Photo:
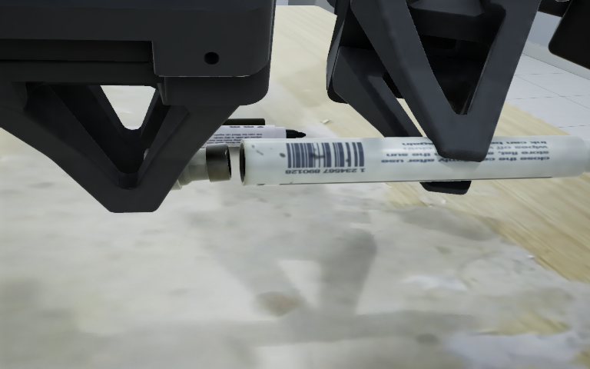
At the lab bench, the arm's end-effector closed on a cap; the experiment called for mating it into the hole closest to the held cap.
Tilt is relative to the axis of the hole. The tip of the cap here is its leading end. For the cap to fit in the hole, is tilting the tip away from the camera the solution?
Yes

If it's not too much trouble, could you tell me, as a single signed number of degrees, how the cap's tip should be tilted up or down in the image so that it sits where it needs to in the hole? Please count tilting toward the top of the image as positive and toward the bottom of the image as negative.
-5°
